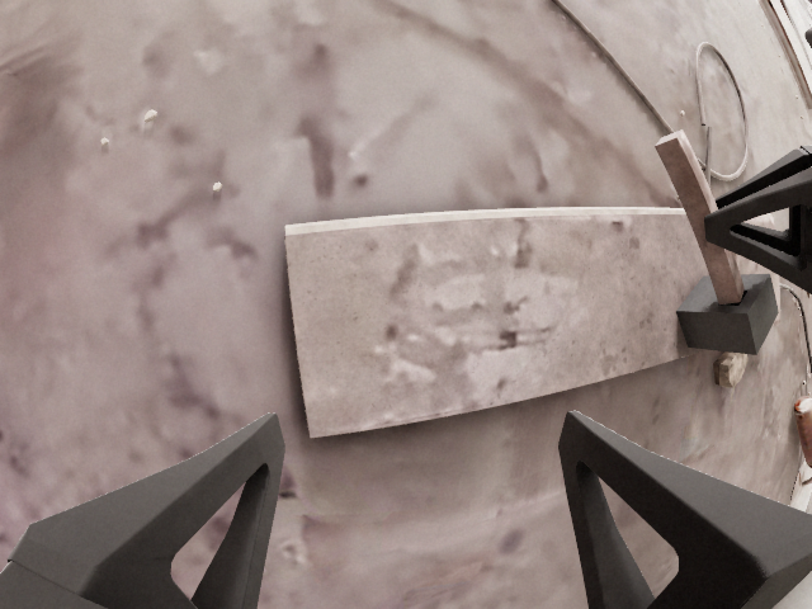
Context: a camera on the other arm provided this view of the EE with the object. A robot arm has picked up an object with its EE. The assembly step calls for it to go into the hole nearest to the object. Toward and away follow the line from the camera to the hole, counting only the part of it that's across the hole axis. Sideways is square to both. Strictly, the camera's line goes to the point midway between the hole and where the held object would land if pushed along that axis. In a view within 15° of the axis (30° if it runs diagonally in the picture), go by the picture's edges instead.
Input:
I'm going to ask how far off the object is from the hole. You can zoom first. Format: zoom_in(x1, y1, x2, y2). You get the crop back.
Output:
zoom_in(660, 180, 790, 310)
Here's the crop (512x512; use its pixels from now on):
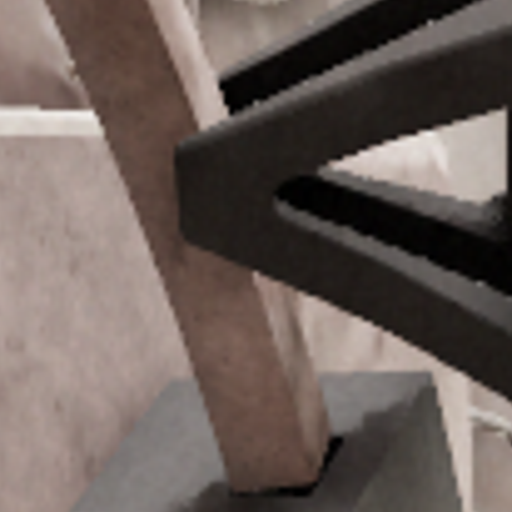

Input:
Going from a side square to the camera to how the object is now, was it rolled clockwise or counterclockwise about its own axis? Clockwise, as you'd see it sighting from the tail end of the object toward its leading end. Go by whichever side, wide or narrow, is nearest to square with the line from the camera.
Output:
Clockwise

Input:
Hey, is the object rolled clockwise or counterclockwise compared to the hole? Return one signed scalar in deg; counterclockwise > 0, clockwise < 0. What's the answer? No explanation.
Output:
12

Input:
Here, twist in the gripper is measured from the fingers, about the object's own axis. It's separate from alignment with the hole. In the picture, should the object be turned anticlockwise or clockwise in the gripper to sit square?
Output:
anticlockwise

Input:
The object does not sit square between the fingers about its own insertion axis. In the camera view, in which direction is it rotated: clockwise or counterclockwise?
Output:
Clockwise

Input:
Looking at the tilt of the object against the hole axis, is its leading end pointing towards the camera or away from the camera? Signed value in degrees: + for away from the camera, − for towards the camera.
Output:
1

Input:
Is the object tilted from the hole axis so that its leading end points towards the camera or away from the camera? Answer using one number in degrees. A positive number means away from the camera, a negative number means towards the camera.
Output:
1
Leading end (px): [283, 461]
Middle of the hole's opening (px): [287, 464]
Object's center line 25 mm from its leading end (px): [241, 326]
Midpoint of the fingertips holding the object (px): [172, 169]
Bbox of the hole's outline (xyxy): [225, 434, 347, 496]
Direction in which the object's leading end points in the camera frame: [0.55, 0.81, 0.19]
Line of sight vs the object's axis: 59°
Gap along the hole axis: 0.0019 m
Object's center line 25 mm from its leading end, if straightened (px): [242, 324]
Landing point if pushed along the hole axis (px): [286, 471]
